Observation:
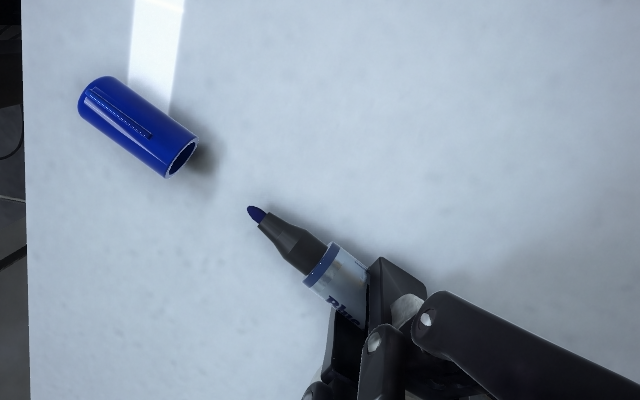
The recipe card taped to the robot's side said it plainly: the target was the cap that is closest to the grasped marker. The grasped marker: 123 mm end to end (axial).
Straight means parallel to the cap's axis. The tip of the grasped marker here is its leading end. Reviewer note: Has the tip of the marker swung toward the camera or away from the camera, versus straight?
The tip has swung 4° away from the camera.

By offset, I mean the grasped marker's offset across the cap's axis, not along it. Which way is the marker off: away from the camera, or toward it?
away

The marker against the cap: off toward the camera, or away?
away

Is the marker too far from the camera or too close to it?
Too far from the camera, by 4 mm.

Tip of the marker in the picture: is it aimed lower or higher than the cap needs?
higher

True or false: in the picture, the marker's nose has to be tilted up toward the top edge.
False
